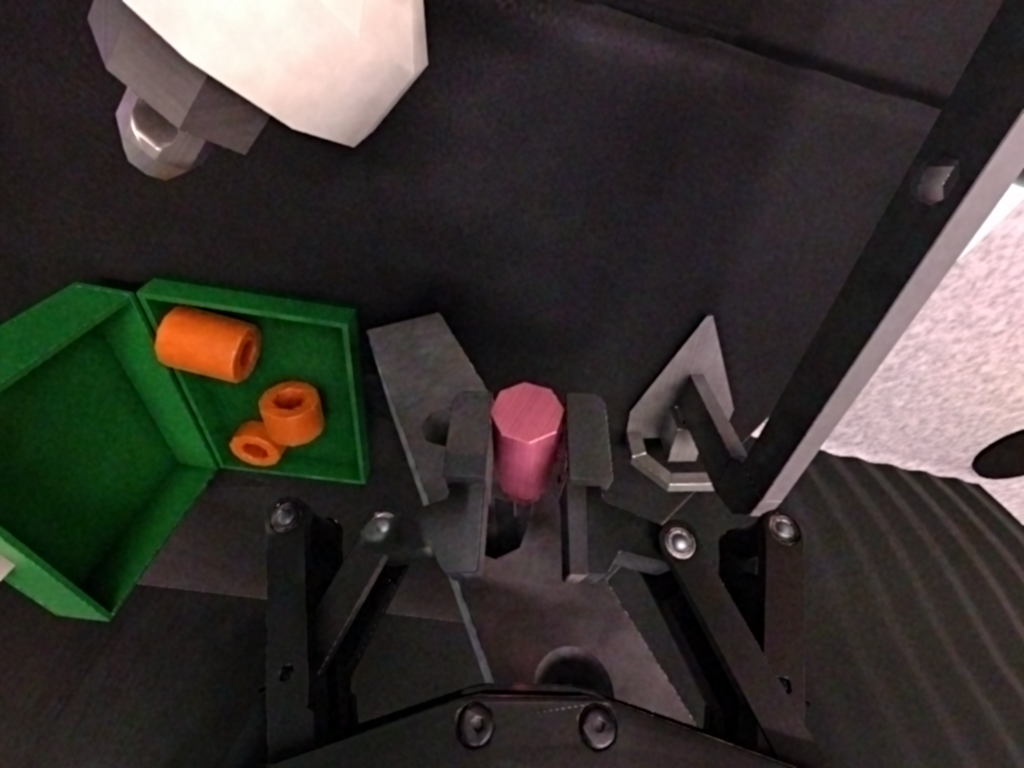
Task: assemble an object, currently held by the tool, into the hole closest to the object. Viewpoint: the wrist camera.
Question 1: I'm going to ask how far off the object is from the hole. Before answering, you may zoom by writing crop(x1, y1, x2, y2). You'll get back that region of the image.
crop(390, 410, 660, 680)
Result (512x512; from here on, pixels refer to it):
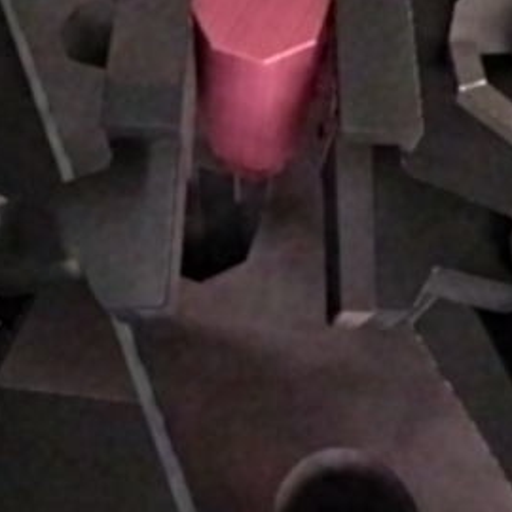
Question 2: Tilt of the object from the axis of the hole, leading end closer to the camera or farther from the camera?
Farther
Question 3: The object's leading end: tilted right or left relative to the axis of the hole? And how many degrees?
0 deg
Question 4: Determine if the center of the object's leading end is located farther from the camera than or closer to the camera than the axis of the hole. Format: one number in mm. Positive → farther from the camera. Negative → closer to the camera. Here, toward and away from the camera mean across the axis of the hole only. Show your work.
Leading end at (252, 207), hole at (198, 221)
Gap along the axis ≈ 0.7 mm
Pushed straight in, it lands at (252, 209)
Its miss has a component of 8.6 px farther from the camera
Scale that way ≈ 5.7 px/mm
Offset = 8.6 / 5.7 = 1.5 mm
Answer: 1.5
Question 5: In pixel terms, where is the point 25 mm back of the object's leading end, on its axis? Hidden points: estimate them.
(255, 137)
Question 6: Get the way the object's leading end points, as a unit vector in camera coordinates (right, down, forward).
[0.01, 0.63, 0.78]
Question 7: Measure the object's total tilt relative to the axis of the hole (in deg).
9
